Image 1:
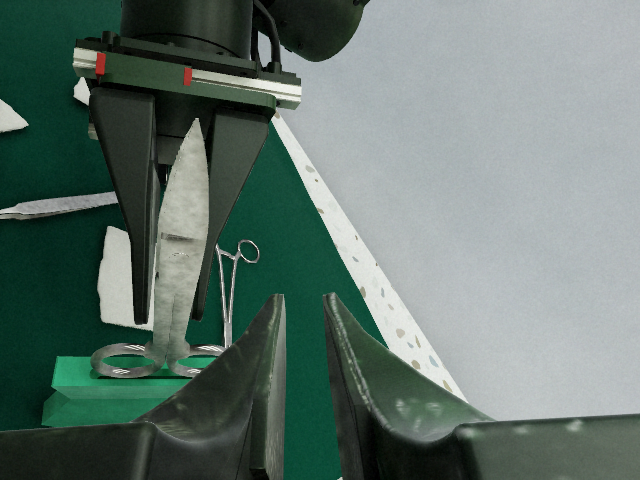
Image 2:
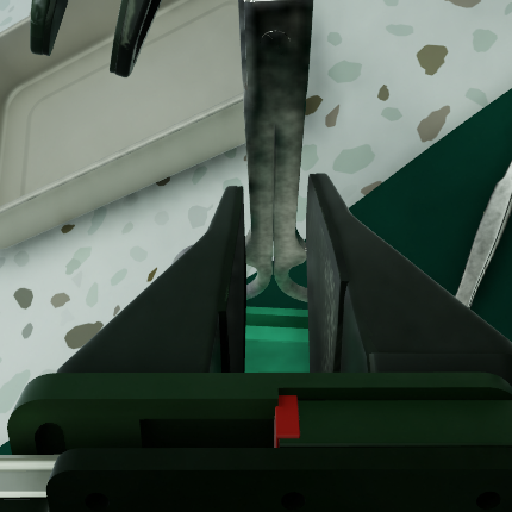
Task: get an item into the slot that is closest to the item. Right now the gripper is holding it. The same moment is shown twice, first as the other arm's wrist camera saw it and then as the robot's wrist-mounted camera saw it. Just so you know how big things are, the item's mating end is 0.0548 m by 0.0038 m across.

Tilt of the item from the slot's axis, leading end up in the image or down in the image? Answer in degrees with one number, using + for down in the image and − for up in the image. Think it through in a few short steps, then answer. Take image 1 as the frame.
Leading end at [163, 374]
50 mm back along its center line: [171, 321]
If it were straight, that would be at [159, 348]
The difference has a component of 28.5 px up in the image
At about 2.97 px/mm, that's 28.5 / 2.97 = 9.6 mm
Its rear end leans asin(9.6 / 50) = 11° that way, so its leading end points down in the image
Answer: 11

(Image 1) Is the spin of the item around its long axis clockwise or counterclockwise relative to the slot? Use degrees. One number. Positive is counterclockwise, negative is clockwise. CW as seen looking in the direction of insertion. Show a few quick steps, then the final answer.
Across its leading end, its midline runs from [112, 374] to [212, 374]
Matched to the slot, that would run from [112, 373] to [212, 375]
So it's rolled about 1° counterclockwise
Answer: 1

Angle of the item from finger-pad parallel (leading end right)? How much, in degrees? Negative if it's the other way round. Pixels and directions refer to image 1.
-1

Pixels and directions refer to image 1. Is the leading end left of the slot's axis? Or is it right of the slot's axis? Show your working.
Leading end at [163, 374], slot at [159, 373]
Gap along the axis ≈ 7.4 mm
Pushed straight in, it lands at [164, 377]
Its miss has a component of 5.7 px right
Scale that way ≈ 2.41 px/mm
Offset = 5.7 / 2.41 = 2.4 mm
Answer: Right

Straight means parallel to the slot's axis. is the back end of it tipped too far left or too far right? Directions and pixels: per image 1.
right

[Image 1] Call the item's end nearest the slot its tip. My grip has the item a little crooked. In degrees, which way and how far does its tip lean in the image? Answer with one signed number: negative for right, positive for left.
3°

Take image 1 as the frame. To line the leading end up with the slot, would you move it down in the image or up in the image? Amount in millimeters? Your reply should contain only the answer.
1.4 mm up

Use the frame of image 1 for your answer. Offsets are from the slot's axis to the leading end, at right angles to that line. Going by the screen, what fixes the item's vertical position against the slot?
Bring it higher

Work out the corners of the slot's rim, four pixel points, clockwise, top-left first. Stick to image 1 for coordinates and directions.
[90, 368], [224, 368], [223, 379], [88, 379]

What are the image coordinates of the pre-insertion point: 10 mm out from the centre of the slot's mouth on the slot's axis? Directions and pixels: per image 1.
[158, 369]

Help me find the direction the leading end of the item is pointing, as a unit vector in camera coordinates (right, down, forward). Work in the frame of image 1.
[-0.30, 0.58, 0.76]

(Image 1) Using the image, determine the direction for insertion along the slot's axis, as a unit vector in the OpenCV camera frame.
[-0.26, 0.42, 0.87]

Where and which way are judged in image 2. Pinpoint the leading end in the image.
[273, 300]

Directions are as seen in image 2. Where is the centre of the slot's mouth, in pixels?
[279, 321]

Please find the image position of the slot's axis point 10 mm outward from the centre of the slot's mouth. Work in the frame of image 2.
[281, 298]

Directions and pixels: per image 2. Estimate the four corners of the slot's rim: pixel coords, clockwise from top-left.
[184, 310], [373, 319], [374, 332], [183, 322]

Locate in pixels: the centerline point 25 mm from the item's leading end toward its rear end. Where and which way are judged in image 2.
[273, 251]

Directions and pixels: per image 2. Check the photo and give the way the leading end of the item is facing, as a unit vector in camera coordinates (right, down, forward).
[0.01, 0.55, 0.84]

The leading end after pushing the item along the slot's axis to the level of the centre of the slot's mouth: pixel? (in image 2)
[271, 316]
